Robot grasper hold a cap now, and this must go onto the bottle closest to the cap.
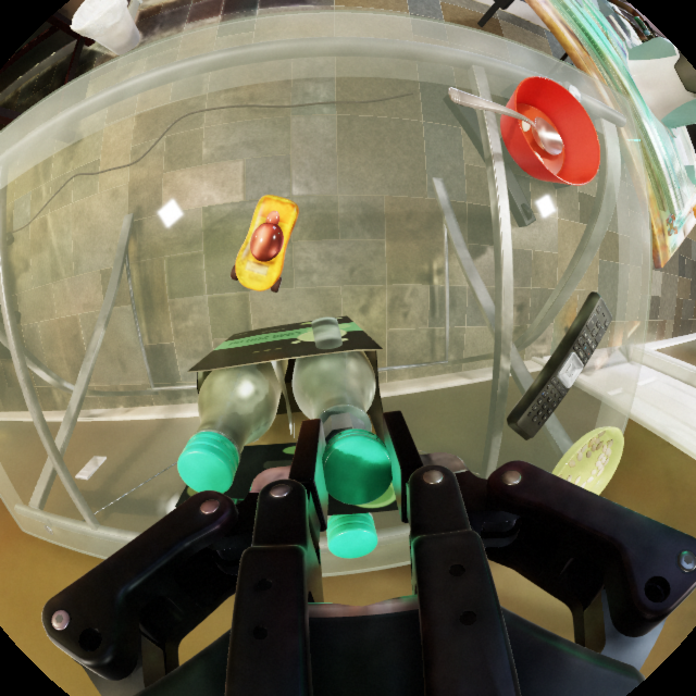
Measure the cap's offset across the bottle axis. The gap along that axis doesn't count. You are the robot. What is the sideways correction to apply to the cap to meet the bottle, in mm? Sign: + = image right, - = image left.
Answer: -2.7 mm
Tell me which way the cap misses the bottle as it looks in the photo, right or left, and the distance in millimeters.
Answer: Right, 2.7 millimeters
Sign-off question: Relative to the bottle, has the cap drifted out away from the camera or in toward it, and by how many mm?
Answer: Out away from the camera, 2.3 mm
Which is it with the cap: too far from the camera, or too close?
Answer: Too far from the camera, 2.3 mm.
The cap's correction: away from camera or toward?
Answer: Toward the camera.
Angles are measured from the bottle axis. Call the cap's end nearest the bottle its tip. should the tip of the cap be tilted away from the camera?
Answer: no
